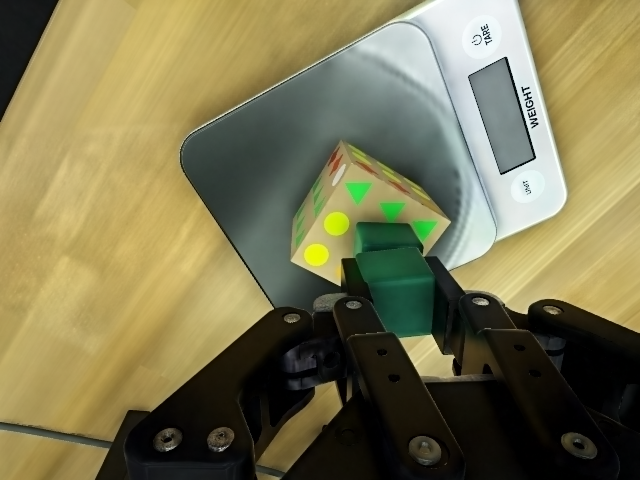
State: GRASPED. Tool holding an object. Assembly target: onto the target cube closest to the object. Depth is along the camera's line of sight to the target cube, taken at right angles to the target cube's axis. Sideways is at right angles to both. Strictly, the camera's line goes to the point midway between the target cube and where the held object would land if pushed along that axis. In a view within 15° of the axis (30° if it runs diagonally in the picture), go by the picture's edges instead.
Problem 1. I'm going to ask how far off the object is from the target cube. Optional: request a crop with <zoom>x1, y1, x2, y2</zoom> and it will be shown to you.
<zoom>300, 200, 450, 350</zoom>
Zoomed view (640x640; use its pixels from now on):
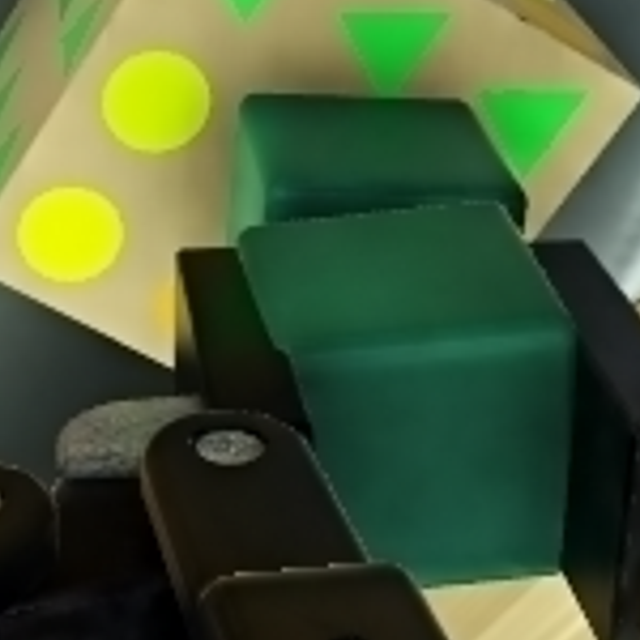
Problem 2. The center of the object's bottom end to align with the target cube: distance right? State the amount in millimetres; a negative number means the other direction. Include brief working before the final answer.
Leading end at (372, 325), target cube at (386, 308)
Gap along the axis ≈ 2.9 mm
Pushed straight on, it lands at (367, 311)
Its miss has a component of 19.0 px left
Scale that way ≈ 10.25 px/mm
Offset = 19.0 / 10.25 = 1.9 mm
Answer: +1.9
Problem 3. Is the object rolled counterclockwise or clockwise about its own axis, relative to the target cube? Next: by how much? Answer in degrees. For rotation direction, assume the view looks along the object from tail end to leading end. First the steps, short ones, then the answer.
Across its leading end, its midline runs from (241, 339) to (504, 311)
Matched to the target cube, that would run from (241, 321) to (502, 329)
So it's rolled about 9° counterclockwise
Answer: Counterclockwise, 9°
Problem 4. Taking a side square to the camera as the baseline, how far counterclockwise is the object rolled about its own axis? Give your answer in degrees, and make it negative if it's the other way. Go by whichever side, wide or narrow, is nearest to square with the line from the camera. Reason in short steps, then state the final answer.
Across its leading end, its midline runs from (241, 339) to (504, 311)
Square to the camera, that would run from (248, 370) to (498, 279)
So it's rolled about 16° clockwise
Answer: -16
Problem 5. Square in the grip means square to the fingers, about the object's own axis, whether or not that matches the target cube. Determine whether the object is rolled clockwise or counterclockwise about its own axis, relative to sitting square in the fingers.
Counterclockwise
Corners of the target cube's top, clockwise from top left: (271, 187), (533, 195), (494, 421), (247, 415)
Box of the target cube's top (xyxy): [247, 187, 533, 421]
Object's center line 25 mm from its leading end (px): (426, 469)
